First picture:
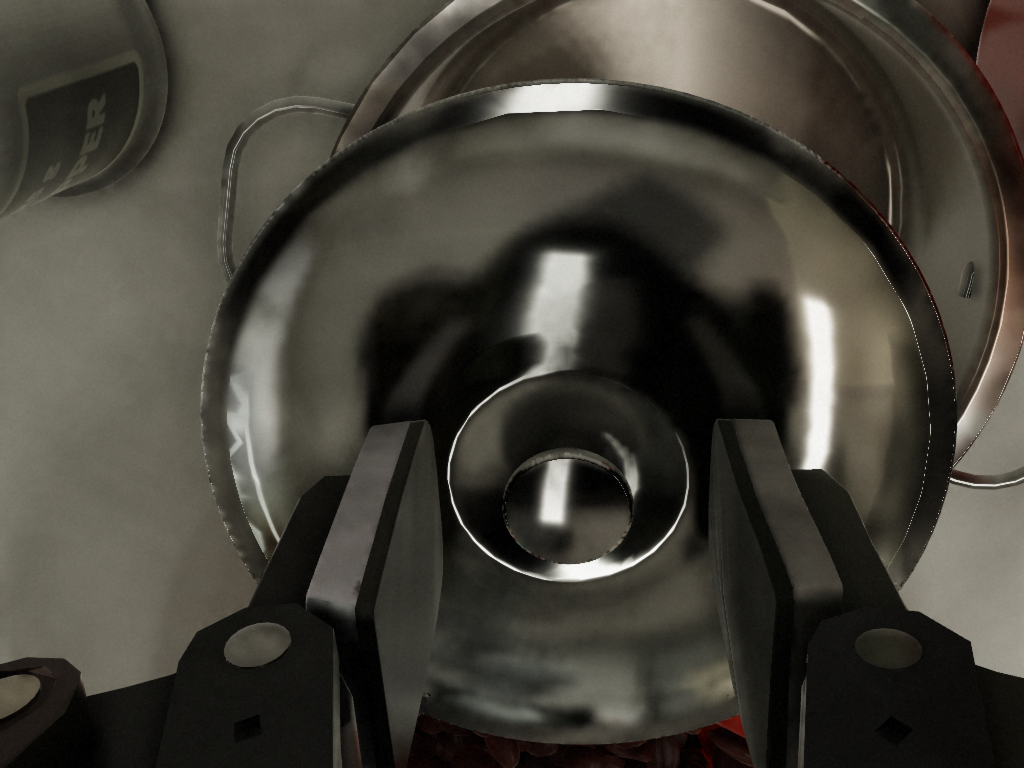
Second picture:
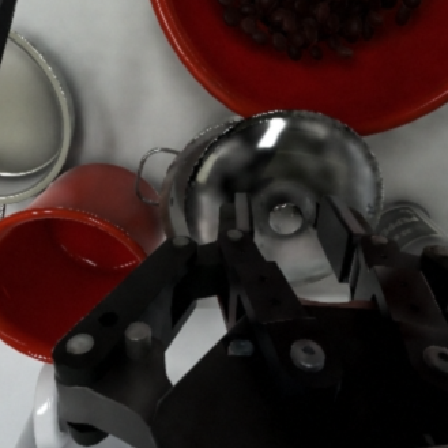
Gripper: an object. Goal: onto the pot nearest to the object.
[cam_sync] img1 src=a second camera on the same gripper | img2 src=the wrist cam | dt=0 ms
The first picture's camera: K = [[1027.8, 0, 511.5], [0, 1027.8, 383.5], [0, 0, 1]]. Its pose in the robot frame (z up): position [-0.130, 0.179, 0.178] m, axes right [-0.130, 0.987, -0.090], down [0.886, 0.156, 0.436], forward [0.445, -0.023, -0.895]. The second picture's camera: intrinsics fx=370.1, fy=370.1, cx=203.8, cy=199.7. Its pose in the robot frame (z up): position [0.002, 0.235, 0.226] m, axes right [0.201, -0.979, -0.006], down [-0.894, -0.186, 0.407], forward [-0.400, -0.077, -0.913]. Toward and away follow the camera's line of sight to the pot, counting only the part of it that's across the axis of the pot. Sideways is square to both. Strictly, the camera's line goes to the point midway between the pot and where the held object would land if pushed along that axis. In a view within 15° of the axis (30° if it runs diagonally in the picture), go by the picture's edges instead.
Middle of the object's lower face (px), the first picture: x=569, y=460
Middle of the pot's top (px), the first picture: x=659, y=311
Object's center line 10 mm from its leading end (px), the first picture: x=568, y=503
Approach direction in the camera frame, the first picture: [0.09, -0.44, 0.90]
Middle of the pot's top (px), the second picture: x=250, y=209
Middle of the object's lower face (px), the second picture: x=281, y=208
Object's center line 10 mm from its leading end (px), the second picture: x=285, y=218
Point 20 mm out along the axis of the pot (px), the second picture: x=254, y=226
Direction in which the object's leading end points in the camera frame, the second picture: [0.03, -0.41, 0.91]
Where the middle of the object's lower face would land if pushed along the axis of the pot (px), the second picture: x=274, y=190
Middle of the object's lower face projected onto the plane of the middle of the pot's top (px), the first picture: x=575, y=384

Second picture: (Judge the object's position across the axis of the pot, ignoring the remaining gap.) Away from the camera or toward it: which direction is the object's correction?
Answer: Away from the camera.

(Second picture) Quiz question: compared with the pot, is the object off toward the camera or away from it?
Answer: Toward it

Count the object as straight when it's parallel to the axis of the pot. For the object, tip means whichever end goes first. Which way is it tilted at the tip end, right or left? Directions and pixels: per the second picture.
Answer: right

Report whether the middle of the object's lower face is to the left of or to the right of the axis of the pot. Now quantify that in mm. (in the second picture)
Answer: Right, 15.1 mm

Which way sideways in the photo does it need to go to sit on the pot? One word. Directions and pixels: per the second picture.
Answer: left

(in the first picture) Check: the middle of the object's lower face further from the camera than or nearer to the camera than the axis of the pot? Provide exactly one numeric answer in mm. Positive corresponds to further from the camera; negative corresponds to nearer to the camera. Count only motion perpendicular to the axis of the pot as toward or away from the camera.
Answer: 11.2

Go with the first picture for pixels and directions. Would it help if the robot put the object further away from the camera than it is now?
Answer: No
